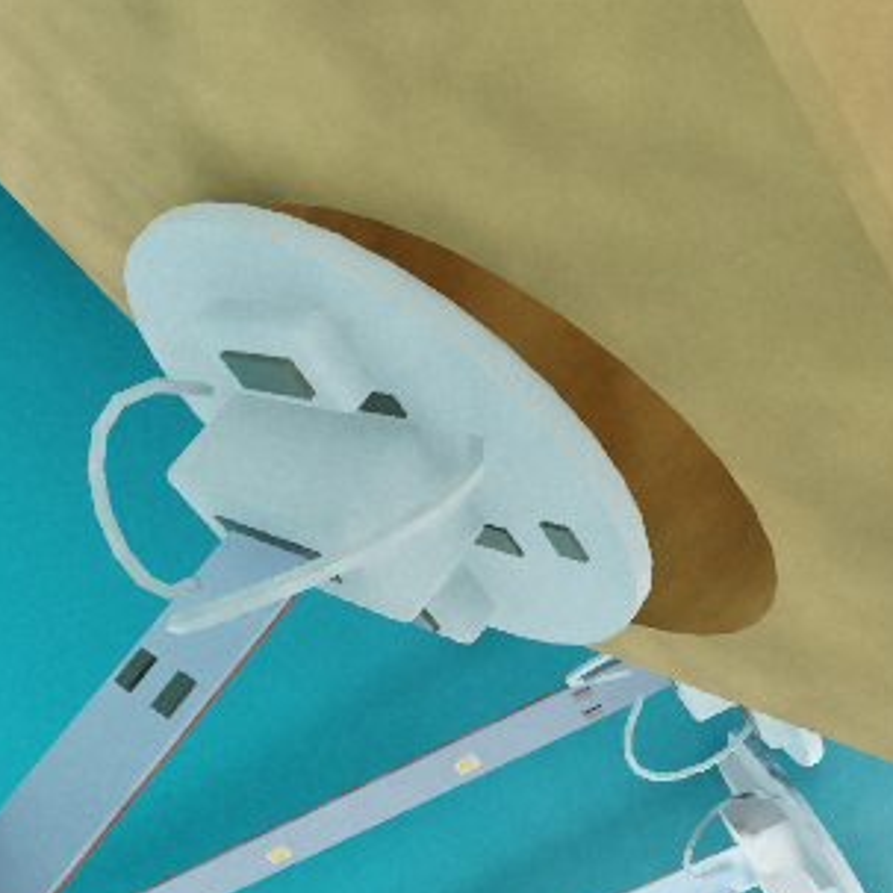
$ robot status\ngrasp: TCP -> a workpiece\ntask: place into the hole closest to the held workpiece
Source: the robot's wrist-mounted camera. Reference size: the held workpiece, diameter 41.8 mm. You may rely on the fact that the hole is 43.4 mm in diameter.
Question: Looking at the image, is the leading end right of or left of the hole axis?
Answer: Left
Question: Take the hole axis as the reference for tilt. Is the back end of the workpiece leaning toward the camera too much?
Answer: Yes
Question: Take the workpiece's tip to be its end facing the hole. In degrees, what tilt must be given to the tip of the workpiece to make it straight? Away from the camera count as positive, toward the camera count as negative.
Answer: -3.6°
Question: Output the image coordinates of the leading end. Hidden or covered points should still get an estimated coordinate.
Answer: [373, 426]
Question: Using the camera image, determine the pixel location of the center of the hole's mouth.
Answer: [464, 435]
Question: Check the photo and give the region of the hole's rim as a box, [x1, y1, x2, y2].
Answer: [220, 203, 775, 635]
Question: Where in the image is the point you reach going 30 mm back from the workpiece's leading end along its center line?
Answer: [99, 761]
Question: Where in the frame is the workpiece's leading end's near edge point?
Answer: [458, 300]
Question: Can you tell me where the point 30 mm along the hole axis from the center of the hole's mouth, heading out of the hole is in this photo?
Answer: [193, 775]
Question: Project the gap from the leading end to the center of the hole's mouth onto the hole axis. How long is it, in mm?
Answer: 3.3 mm
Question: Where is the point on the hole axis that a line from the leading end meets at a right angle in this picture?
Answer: [435, 470]
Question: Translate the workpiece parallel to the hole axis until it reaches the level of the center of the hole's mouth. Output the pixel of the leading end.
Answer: [401, 392]
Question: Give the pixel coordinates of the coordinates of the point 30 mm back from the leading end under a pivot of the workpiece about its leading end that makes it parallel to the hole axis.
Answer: [101, 762]
